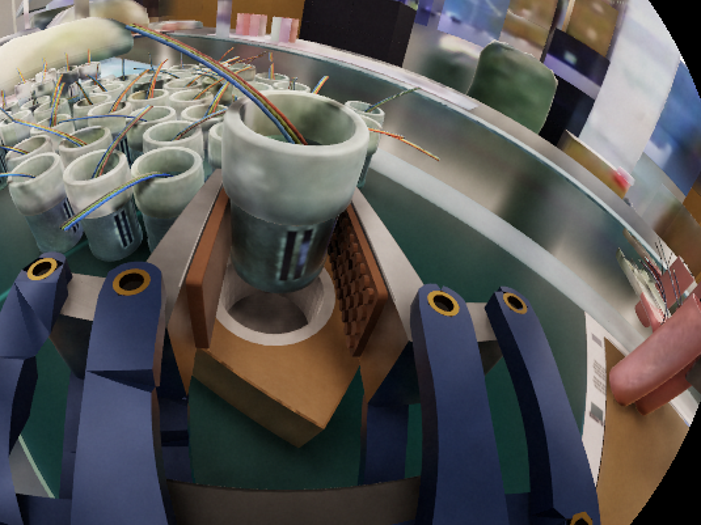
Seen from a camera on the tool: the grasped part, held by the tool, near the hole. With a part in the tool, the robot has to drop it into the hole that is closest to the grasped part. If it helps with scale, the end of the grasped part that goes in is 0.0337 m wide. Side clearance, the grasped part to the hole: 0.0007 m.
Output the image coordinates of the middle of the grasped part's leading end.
[277, 253]
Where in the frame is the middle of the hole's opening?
[272, 287]
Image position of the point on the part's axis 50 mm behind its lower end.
[297, 123]
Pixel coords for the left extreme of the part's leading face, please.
[230, 246]
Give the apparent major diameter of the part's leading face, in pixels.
95 px
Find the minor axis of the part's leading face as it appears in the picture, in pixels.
75 px
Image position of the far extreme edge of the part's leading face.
[282, 219]
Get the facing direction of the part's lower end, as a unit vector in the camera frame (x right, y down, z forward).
[-0.13, 0.63, 0.77]
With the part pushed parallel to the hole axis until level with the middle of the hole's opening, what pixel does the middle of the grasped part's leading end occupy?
[276, 259]
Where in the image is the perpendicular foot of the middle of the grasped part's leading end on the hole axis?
[273, 281]
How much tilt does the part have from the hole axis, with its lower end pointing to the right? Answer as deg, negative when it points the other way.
0.0
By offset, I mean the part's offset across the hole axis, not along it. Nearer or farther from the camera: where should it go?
nearer
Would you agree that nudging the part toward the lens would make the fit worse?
No
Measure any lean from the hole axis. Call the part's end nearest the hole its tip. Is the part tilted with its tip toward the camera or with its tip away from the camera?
It's tilted 5.4° with its tip away from the camera.
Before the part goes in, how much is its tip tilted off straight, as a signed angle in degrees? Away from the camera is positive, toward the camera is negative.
+5.4°
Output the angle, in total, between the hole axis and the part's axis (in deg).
5.4°
